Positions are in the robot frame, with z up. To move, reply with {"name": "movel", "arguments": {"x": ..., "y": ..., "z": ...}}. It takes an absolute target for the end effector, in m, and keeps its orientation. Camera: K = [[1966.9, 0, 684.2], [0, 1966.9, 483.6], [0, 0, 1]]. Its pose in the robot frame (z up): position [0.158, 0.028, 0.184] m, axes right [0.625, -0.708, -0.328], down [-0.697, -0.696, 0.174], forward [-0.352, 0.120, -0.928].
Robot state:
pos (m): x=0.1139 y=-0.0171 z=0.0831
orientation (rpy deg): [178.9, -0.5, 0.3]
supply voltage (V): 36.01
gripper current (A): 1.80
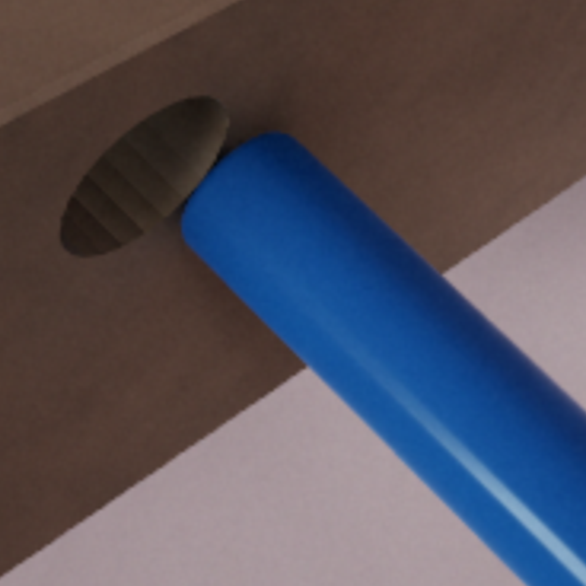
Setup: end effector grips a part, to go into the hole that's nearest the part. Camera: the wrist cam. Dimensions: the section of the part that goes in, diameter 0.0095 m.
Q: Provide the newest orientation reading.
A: [178.9, -0.5, 0.3]
